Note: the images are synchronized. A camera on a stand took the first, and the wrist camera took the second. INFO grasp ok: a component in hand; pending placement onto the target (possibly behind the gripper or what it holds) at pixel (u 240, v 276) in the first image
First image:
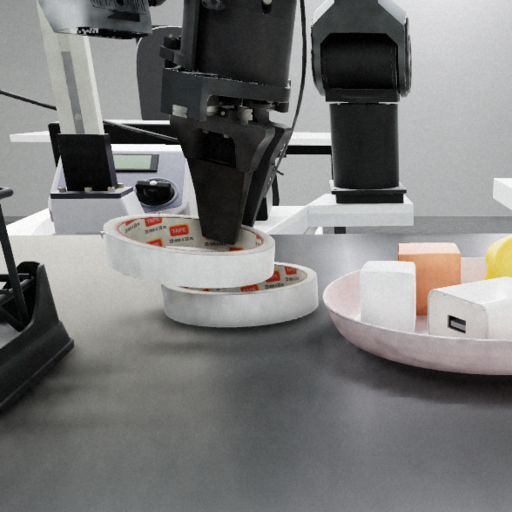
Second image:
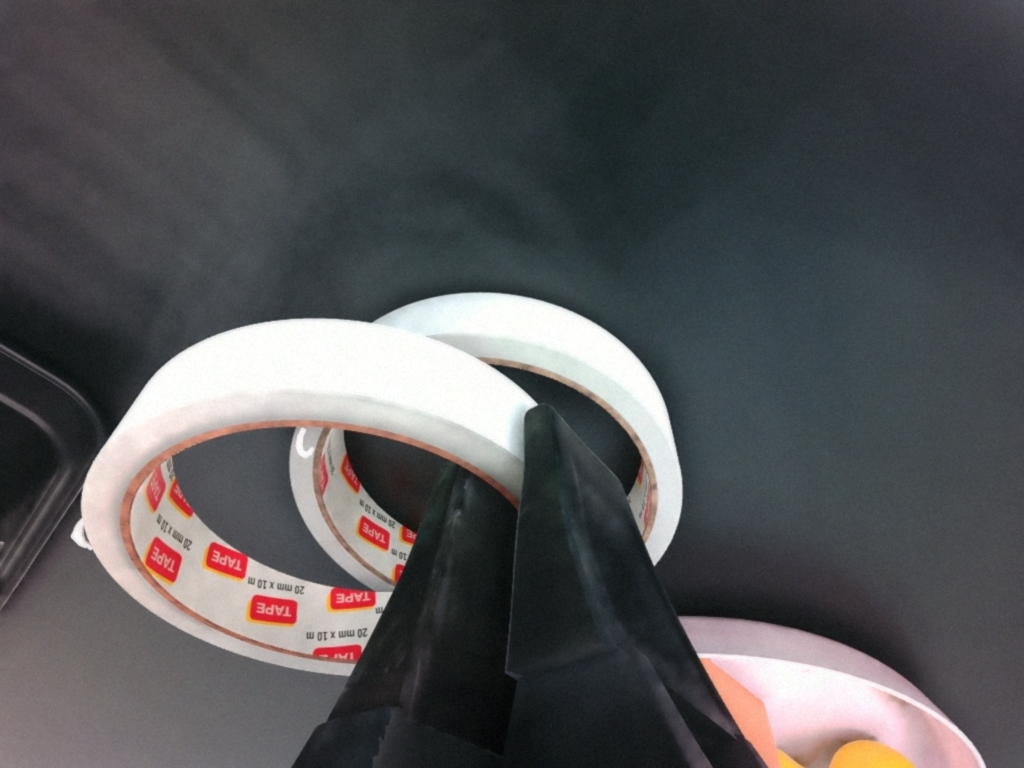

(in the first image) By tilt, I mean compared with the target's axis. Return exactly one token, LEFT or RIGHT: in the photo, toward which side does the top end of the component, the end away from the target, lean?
RIGHT
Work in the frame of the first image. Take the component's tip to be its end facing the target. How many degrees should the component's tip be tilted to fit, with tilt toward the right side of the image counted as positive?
7°
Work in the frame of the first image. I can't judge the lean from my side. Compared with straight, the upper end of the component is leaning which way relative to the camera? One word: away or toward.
toward
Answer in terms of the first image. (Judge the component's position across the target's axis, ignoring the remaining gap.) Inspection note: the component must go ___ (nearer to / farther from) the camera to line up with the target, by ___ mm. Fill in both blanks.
Farther from, 5 mm
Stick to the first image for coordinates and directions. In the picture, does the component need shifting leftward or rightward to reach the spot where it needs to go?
It needs shifting rightward.
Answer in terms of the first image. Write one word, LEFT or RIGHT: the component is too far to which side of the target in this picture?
LEFT
